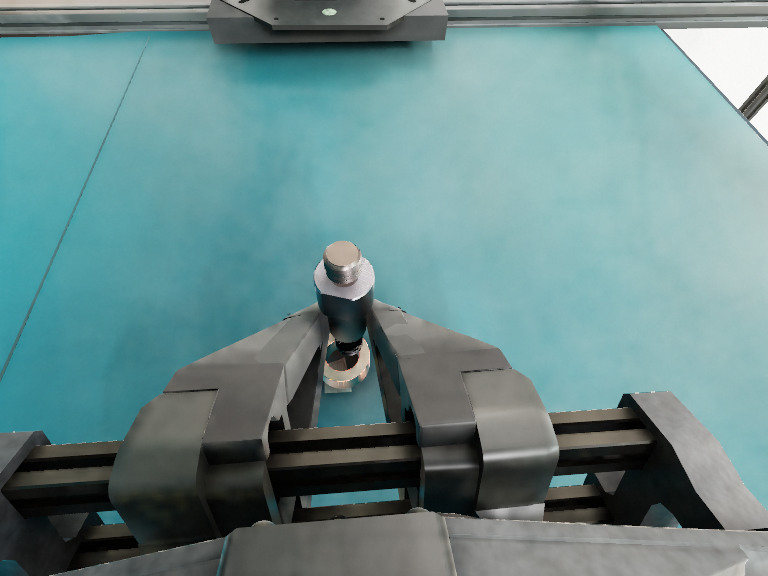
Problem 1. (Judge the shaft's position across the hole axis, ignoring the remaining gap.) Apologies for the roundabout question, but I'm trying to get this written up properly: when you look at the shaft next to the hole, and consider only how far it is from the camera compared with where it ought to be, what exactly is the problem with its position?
It's too far from the camera
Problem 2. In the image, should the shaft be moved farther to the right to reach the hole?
No
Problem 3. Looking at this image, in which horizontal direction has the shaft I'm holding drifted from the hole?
To the right.
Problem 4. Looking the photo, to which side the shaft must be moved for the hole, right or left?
Left
